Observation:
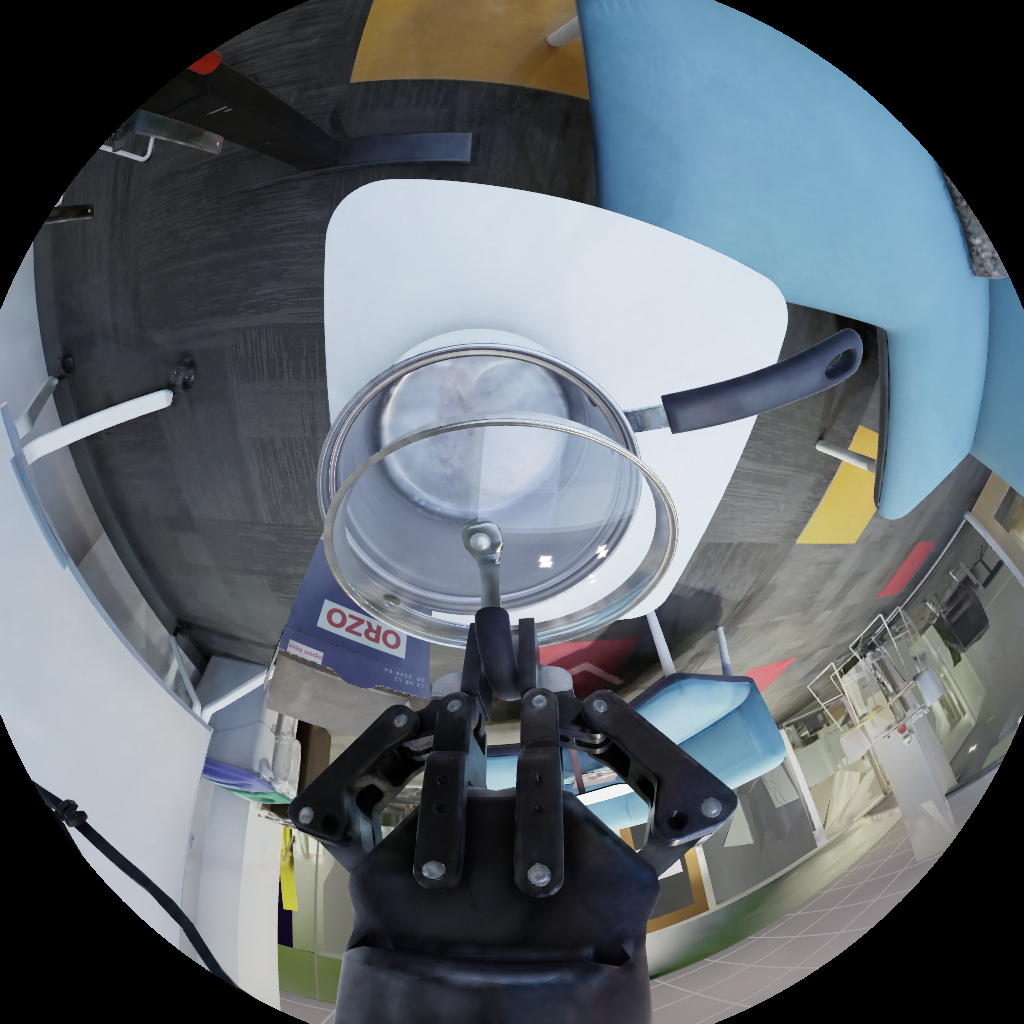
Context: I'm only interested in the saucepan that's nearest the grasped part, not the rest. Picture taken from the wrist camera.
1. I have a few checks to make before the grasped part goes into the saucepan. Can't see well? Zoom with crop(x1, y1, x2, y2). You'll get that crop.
crop(180, 270, 740, 830)
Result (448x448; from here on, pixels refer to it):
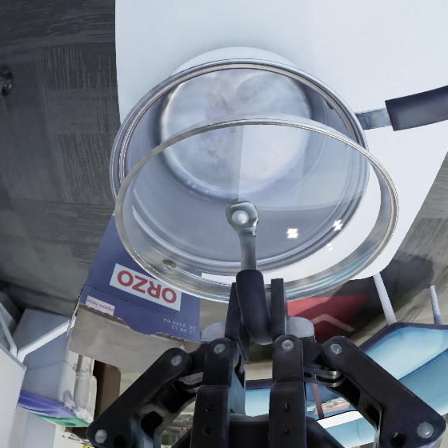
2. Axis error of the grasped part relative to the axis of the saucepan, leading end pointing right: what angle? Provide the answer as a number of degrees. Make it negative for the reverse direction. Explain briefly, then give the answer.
Leading end at (257, 225)
50 mm back along its center line: (259, 299)
If it were straight, that would be at (264, 293)
The difference has a component of 5.1 px left
At about 1.96 px/mm, that's 5.1 / 1.96 = 2.6 mm
Its tail end leans asin(2.6 / 50) = 3° that way, so its leading end points right
So: +3
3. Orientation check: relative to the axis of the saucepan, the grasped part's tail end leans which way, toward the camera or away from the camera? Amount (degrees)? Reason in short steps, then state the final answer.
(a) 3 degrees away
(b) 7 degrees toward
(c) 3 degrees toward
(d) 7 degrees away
Leading end at (257, 225)
50 mm back along its center line: (259, 299)
If it were straight, that would be at (264, 293)
The difference has a component of 6.6 px away from the camera
At about 1.04 px/mm, that's 6.6 / 1.04 = 6.3 mm
Its tail end leans asin(6.3 / 50) = 7° that way, so its leading end points toward the camera
So: d
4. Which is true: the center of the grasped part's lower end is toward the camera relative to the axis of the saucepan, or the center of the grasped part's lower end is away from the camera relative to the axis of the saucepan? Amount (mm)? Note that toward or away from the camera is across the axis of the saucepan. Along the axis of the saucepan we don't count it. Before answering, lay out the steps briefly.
Leading end at (257, 225), saucepan at (241, 194)
Gap along the axis ≈ 22.6 mm
Pushed straight in, it lands at (254, 202)
Its miss has a component of 9.4 px away from the camera
Scale that way ≈ 1.18 px/mm
Offset = 9.4 / 1.18 = 8.0 mm
So: Away, 8.0 mm
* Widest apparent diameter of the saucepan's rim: 254 px
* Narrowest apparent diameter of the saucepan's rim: 210 px
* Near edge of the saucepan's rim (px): (230, 62)
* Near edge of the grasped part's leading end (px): (250, 111)
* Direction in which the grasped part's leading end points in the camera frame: [-0.04, -0.71, 0.71]
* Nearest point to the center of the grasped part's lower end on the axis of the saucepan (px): (242, 217)
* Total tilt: 8 degrees
